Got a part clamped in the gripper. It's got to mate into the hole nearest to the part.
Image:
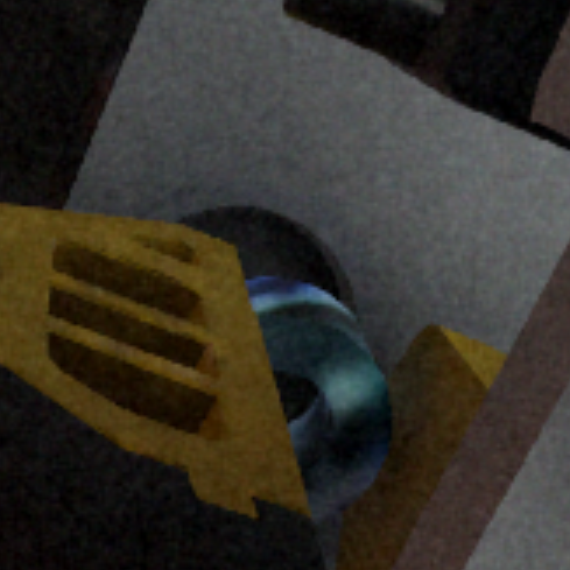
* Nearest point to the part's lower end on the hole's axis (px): [265, 351]
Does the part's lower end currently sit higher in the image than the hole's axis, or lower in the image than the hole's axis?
Lower
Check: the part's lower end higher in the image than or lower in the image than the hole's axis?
Lower
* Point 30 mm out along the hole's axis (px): [288, 367]
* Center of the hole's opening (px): [235, 331]
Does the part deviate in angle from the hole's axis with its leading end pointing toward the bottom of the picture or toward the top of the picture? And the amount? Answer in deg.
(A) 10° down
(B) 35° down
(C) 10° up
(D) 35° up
C
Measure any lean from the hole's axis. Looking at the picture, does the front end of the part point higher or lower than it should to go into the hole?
higher
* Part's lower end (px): [267, 377]
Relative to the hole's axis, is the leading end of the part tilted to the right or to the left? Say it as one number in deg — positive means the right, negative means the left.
5
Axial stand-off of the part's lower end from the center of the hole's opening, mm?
Unclear when looking along the axis: probably 8 to 30 mm. A side view would help.
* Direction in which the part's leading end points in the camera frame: [-0.06, -0.31, 0.95]
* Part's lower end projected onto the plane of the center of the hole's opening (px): [237, 354]
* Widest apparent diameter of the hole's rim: 252 px
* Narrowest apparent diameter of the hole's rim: 244 px
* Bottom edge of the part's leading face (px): [265, 477]
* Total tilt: 11°
